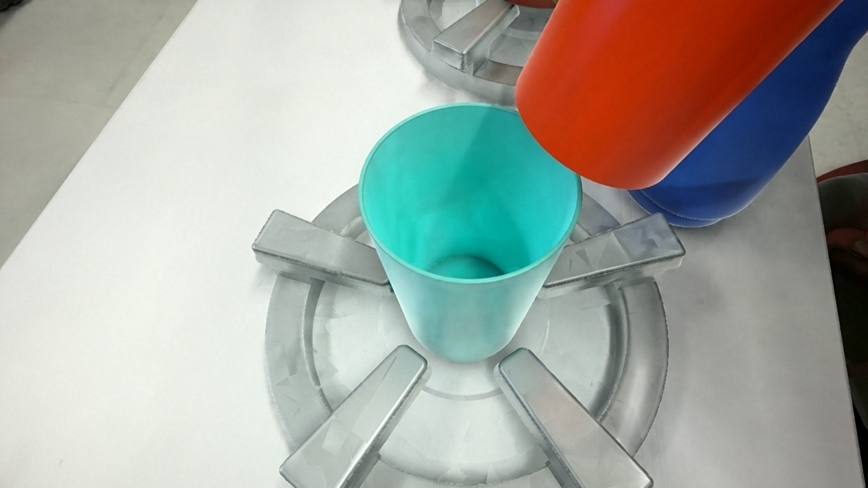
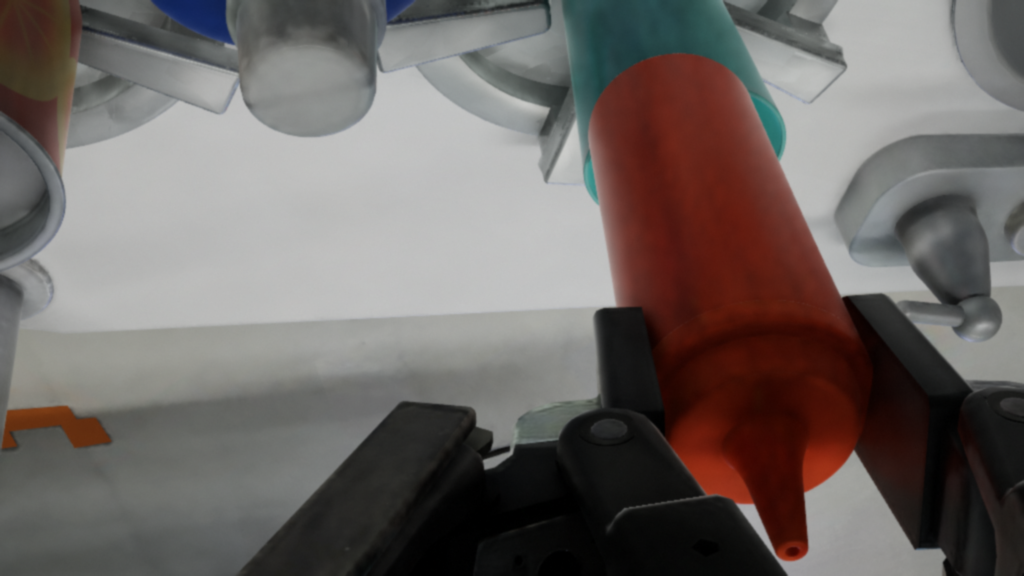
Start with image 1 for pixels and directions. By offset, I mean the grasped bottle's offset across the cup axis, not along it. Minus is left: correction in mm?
-23 mm

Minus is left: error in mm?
23 mm

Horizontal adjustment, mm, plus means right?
-23 mm

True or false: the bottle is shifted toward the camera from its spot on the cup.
False

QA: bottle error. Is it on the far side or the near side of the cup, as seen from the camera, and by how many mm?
Far side, 11 mm

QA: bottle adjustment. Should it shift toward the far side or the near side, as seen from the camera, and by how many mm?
Near side, 11 mm

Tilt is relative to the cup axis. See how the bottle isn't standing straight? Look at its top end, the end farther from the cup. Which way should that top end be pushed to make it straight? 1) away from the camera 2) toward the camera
2

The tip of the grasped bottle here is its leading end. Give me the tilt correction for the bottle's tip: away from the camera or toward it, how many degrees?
Away from the camera, 8.1°

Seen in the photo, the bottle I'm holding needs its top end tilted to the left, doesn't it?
Yes
